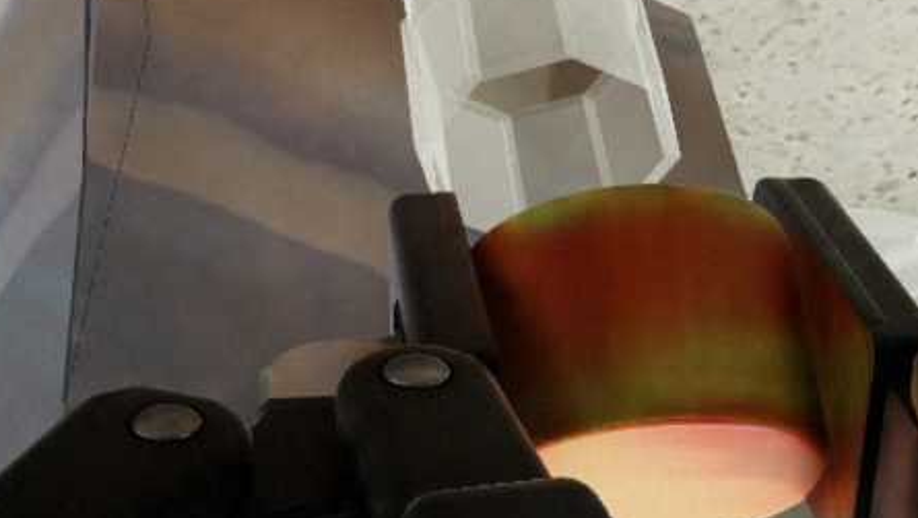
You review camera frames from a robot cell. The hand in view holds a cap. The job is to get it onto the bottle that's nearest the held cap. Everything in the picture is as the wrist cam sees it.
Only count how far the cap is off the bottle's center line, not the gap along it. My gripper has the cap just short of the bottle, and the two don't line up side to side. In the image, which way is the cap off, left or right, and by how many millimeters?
Right, 4.5 mm
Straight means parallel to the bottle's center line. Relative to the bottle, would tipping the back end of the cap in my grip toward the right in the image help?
Yes
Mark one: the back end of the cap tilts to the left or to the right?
left
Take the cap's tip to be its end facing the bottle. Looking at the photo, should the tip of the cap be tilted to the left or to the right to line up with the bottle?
To the left.
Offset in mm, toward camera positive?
-6.9 mm
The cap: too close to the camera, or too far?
Too far
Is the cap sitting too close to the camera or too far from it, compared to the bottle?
Too far
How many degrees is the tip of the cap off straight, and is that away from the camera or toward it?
16°, toward the camera
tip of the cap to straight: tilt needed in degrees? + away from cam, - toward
+16°
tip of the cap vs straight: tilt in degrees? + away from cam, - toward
-16°
